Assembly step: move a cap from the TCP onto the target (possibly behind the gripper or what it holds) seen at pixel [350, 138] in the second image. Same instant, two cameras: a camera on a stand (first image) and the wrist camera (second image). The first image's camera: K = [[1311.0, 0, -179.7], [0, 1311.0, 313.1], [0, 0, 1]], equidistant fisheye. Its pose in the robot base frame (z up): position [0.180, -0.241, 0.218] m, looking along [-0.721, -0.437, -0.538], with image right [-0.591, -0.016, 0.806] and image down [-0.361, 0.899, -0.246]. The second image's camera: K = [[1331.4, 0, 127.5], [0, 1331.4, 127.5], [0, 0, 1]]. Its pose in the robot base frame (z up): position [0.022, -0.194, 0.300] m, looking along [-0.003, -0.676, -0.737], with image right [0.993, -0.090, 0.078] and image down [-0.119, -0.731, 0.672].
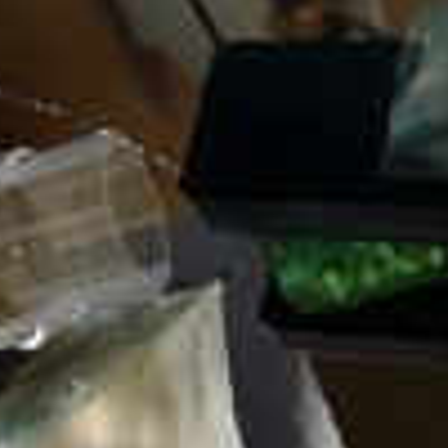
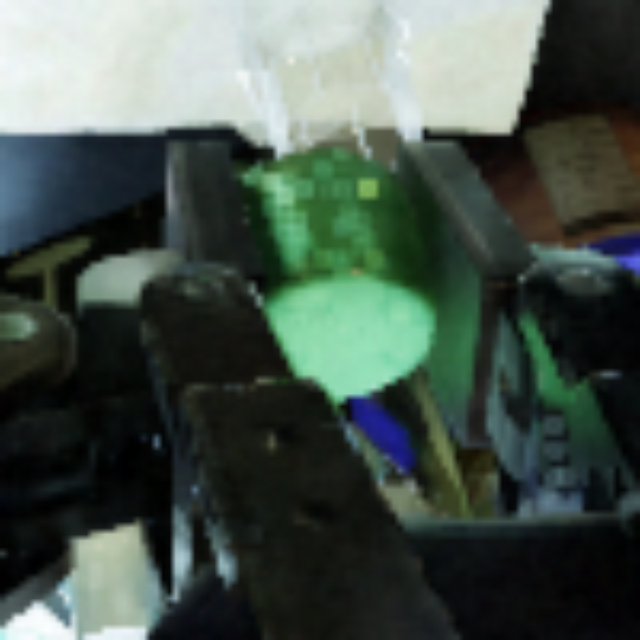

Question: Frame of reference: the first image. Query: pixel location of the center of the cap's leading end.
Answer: (277, 213)

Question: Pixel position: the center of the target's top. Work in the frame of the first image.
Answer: (136, 210)

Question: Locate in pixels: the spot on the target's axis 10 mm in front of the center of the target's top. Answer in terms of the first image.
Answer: (213, 186)

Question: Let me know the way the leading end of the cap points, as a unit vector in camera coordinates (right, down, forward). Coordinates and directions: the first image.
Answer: [-0.81, 0.23, 0.54]

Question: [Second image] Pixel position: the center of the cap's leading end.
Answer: (309, 219)

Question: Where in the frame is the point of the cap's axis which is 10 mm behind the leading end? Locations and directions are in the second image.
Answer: (322, 278)

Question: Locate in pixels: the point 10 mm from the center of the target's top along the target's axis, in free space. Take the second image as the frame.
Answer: (366, 189)

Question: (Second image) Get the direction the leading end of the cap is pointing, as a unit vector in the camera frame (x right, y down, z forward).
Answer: [-0.06, -0.66, 0.75]

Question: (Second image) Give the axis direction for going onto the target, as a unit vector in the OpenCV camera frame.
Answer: [-0.08, -0.67, 0.74]

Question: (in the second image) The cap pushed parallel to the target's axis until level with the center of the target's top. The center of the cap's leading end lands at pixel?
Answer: (289, 139)

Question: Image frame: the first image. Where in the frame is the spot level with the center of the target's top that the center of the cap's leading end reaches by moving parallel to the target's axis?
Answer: (164, 246)

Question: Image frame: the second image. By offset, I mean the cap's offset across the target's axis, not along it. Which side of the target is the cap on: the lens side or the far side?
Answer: the lens side

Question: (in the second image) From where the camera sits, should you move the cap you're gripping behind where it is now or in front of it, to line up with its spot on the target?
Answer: Behind

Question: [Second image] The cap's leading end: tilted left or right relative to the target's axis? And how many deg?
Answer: 1° right

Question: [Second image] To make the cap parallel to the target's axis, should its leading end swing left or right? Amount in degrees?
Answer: 1° left
